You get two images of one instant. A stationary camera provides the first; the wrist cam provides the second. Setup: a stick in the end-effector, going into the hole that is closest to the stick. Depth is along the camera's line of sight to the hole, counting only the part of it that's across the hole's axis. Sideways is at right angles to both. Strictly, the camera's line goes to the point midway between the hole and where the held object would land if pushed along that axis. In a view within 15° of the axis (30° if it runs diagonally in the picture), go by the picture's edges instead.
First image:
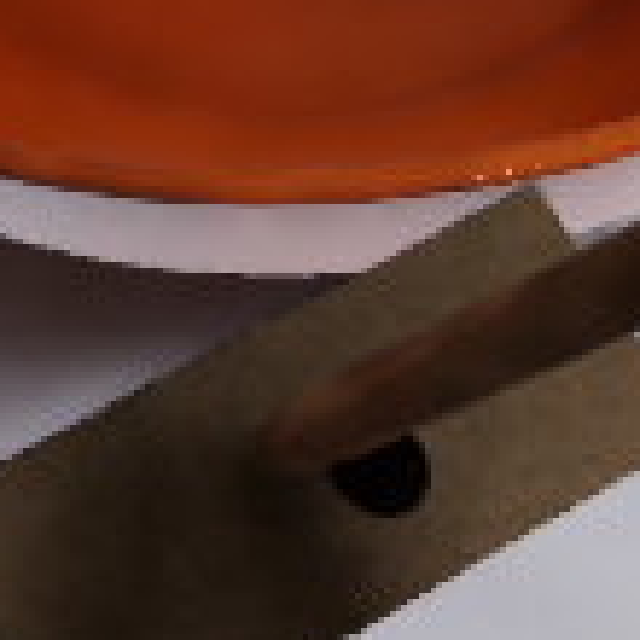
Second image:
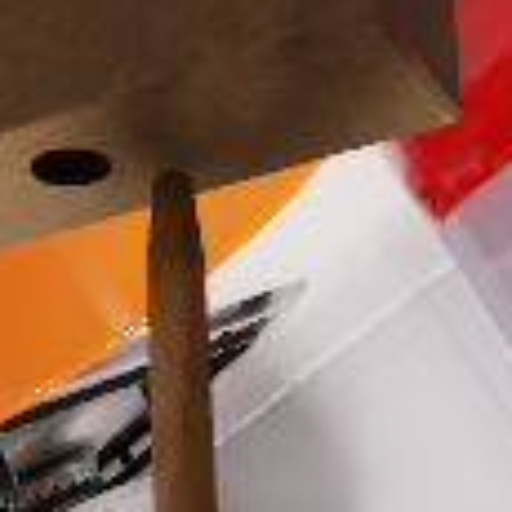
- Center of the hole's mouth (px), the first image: (377, 462)
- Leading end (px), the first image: (261, 453)
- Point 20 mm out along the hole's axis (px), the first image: (579, 350)
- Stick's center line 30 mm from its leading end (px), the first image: (564, 310)
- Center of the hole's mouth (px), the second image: (70, 167)
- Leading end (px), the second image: (171, 172)
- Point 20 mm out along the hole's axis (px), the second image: (71, 390)
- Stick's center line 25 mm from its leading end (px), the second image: (183, 450)
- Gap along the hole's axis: 1.1 mm
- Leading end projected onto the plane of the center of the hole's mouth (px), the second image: (171, 161)
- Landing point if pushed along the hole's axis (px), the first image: (252, 459)
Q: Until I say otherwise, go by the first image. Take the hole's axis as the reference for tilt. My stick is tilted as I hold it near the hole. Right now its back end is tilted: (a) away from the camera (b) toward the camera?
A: b
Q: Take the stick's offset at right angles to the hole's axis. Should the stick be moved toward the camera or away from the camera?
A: away from the camera
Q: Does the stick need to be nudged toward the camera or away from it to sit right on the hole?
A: Away from it
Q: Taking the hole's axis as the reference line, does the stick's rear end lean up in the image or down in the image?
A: Down
